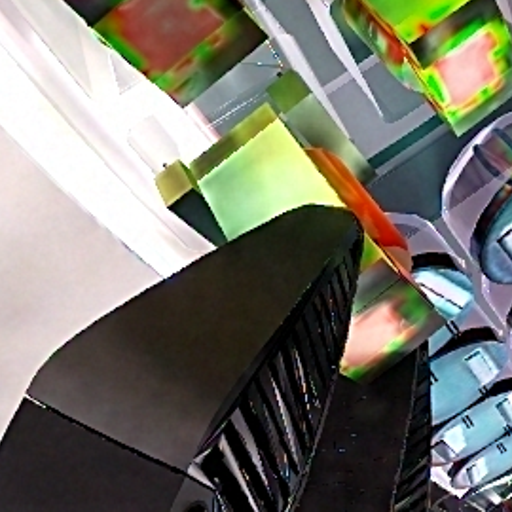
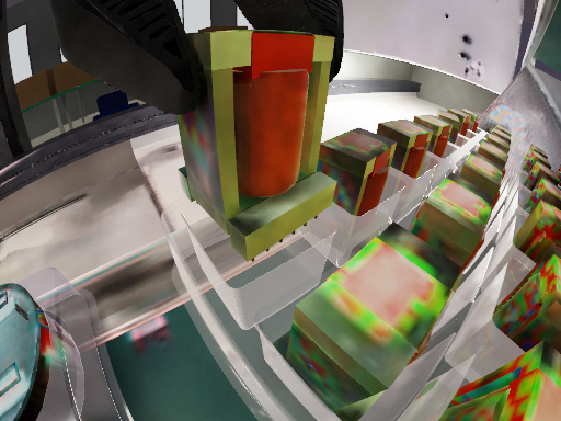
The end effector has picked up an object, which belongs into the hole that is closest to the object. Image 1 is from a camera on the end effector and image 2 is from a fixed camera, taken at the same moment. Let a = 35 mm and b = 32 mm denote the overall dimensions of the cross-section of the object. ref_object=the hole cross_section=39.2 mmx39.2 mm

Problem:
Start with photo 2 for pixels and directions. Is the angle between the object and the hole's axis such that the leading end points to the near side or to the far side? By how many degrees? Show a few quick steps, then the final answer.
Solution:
If it were straight, the object would be seen about 51° from end-on
It's seen about 48° from end-on
Its tail end leans 51 - 48 = 3° to the near side, so its leading end points to the far side
Answer: 3° to the far side
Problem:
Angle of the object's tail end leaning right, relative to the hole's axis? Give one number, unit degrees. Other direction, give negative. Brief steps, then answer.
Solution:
Leading end at (254, 210)
50 mm back along its center line: (254, 39)
If it were straight, that would be at (250, 39)
The difference has a component of 4.1 px right
At about 4.48 px/mm, that's 4.1 / 4.48 = 0.9 mm
Its tail end leans asin(0.9 / 50) = 1° that way, so its leading end points left
Answer: 1
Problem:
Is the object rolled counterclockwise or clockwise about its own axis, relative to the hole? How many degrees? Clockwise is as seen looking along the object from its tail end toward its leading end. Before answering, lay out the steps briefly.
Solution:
Across its leading end, its midline runs from (220, 229) to (283, 194)
Matched to the hole, that would run from (218, 226) to (286, 196)
So it's rolled about 6° counterclockwise
Answer: 6° counterclockwise
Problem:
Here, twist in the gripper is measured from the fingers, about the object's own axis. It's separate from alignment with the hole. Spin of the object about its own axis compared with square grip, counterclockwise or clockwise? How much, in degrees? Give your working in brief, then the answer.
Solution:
Across its leading end, its midline runs from (220, 229) to (283, 194)
Square in the fingers, that would run from (218, 226) to (286, 196)
So it's rolled about 5° counterclockwise
Answer: 5° counterclockwise
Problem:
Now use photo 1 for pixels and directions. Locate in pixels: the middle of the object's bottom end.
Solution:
(252, 151)
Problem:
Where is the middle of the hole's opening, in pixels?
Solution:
(247, 141)
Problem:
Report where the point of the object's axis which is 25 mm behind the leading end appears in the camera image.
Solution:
(303, 227)
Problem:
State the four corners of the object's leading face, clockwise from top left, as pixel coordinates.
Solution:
(162, 164), (279, 70), (335, 137), (228, 222)
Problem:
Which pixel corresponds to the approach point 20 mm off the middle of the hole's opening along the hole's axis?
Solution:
(280, 202)
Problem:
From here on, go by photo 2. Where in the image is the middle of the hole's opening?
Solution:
(254, 218)
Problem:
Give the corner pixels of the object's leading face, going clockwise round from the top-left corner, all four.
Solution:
(196, 203), (255, 175), (317, 218), (252, 262)
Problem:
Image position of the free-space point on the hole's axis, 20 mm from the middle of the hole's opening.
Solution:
(252, 164)
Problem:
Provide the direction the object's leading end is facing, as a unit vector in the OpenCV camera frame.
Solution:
[-0.05, 0.74, 0.67]
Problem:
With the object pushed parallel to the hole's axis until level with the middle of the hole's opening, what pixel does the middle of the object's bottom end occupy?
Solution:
(254, 218)
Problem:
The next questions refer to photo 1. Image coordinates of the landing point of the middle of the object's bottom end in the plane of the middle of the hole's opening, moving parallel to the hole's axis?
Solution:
(247, 141)
